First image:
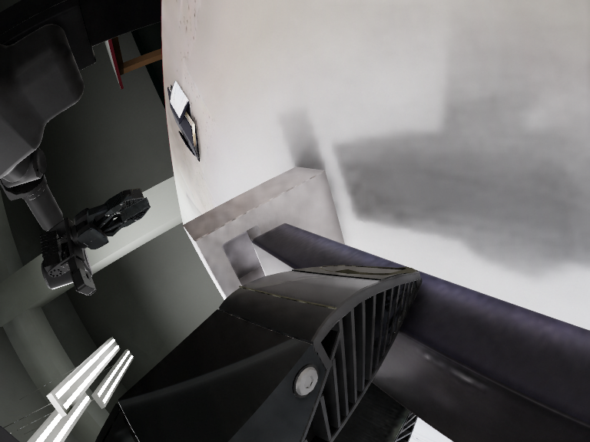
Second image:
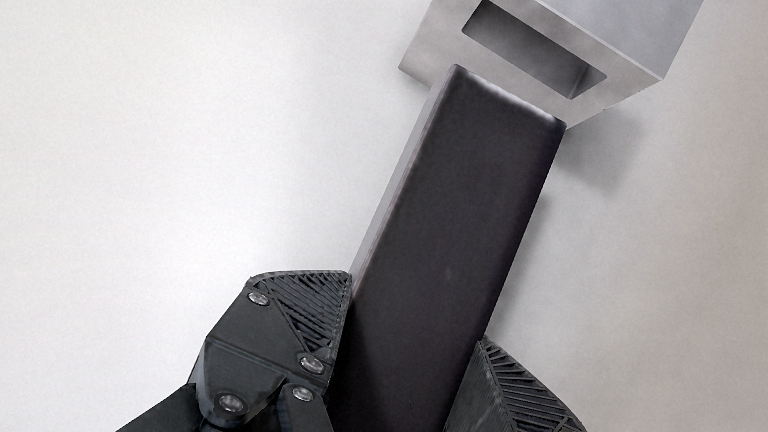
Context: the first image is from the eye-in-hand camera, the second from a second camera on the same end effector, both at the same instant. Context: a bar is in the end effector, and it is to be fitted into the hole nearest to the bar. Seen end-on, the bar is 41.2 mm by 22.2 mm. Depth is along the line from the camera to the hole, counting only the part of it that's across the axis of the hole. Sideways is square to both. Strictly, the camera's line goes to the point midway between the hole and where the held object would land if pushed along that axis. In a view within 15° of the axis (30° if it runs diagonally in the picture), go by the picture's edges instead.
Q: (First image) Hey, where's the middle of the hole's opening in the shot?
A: (253, 264)
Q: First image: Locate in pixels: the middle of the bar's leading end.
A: (280, 262)
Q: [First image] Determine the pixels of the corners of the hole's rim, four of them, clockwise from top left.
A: (221, 245), (257, 224), (281, 281), (250, 301)
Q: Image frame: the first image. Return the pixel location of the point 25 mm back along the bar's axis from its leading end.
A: (302, 277)
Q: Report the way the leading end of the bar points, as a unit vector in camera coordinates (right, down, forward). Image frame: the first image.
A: [-0.48, -0.16, 0.86]
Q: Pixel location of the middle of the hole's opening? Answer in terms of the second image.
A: (530, 52)
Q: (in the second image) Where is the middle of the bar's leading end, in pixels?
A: (498, 102)
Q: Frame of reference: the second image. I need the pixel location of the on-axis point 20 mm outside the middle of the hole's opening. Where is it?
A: (500, 106)
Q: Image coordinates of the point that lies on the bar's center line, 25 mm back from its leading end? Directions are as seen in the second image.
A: (469, 170)
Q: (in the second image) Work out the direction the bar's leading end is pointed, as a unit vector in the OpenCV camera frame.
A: [0.40, -0.90, 0.17]
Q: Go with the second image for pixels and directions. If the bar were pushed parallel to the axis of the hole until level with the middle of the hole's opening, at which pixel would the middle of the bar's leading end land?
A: (518, 66)
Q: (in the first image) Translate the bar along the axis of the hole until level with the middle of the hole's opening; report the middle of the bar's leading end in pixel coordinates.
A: (268, 254)
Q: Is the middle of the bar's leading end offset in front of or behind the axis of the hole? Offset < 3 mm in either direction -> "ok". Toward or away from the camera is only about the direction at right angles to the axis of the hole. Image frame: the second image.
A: behind
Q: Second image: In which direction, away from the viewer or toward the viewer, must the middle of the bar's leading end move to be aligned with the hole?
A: toward
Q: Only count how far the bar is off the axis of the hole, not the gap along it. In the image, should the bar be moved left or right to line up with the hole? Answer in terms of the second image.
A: Right
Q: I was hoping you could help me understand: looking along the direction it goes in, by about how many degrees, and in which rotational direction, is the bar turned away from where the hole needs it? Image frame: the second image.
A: 3° clockwise
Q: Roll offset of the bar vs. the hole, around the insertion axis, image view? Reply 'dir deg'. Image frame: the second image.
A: cw 3
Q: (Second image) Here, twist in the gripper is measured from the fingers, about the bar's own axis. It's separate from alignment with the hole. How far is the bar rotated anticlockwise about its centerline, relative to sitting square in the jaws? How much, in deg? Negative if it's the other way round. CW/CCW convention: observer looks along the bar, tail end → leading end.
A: -5
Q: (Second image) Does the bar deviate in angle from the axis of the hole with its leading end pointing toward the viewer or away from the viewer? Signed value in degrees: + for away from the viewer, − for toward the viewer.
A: 1
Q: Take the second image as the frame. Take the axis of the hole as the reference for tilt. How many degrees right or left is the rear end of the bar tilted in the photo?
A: 6° right.
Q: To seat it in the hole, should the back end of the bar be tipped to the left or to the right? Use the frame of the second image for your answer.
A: left
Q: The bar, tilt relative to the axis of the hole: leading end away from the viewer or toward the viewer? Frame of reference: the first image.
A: away
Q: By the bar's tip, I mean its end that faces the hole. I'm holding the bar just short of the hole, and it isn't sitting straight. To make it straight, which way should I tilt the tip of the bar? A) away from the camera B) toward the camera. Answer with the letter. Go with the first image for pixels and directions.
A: B
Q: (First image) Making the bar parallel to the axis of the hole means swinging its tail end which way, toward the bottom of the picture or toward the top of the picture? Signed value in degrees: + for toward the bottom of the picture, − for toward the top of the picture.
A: 1
